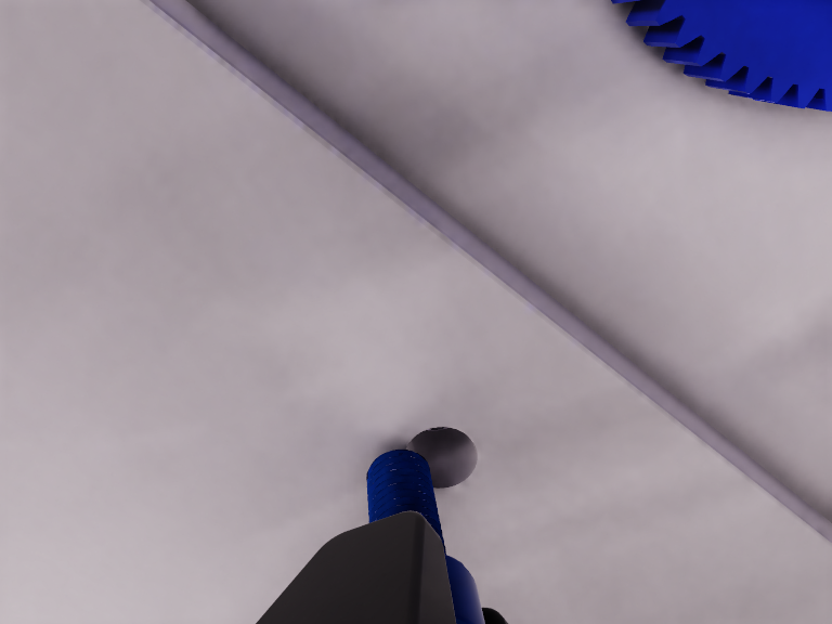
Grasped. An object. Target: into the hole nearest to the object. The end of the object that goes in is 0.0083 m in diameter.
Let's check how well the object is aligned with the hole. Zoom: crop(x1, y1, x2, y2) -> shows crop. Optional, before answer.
crop(290, 300, 540, 550)
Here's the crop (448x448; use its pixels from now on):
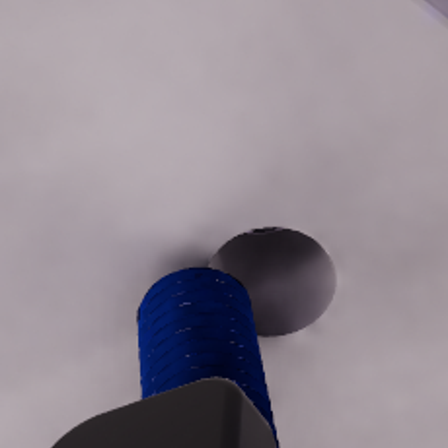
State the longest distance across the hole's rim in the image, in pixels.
128 px
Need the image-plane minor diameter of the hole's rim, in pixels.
105 px
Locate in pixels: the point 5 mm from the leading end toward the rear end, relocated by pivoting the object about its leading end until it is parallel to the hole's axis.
(194, 356)
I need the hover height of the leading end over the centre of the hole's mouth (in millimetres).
1.3 mm
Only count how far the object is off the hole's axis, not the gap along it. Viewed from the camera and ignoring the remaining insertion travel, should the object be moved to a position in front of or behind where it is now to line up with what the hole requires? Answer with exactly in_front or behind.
in_front
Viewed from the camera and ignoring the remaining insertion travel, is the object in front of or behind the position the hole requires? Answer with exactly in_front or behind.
behind
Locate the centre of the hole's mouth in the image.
(270, 284)
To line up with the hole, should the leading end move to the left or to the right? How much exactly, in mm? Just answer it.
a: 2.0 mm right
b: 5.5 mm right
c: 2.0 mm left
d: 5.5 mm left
b
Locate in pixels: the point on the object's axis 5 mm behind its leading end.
(199, 355)
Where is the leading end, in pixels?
(194, 310)
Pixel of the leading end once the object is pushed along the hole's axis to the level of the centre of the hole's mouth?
(194, 299)
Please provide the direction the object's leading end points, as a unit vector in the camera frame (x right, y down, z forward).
[-0.09, -0.39, 0.92]
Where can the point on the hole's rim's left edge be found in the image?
(206, 288)
